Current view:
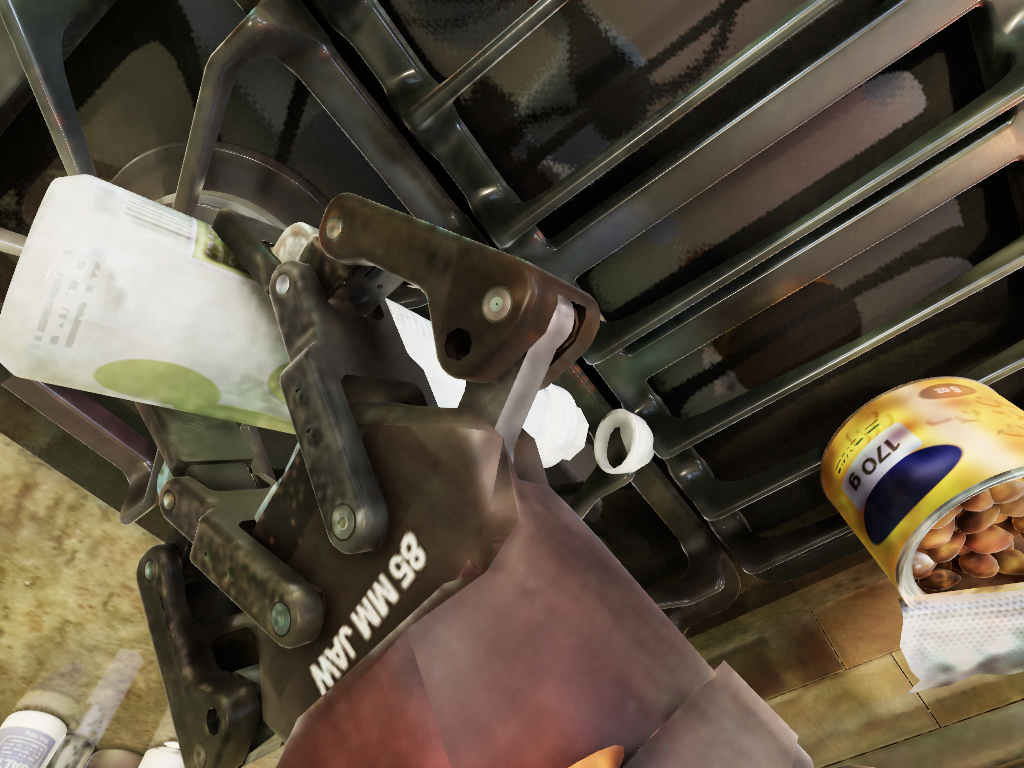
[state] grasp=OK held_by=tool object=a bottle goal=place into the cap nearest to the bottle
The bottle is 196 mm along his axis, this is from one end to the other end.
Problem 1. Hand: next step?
Tilt the bottle's tail end 3° toward the bottom of the picture and 13° away from the viewer, pivoting on its leading end. Move the bottle 2 mm toward the top of the picture. Then slide it straight in.

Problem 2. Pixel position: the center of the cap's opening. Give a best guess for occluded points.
(613, 440)

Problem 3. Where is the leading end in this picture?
(566, 432)

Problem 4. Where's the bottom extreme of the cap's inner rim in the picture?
(607, 468)

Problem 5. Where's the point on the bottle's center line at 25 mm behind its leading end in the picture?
(528, 421)

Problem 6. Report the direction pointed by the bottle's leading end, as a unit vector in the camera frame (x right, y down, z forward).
[0.73, 0.26, 0.63]

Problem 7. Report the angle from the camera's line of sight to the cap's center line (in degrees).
52

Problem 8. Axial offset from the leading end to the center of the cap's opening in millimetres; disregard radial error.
27 mm

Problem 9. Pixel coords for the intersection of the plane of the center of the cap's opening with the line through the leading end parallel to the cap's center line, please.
(612, 443)

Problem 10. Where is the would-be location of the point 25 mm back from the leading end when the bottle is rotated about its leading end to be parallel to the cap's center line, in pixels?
(520, 422)

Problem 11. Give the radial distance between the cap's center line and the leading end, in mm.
2
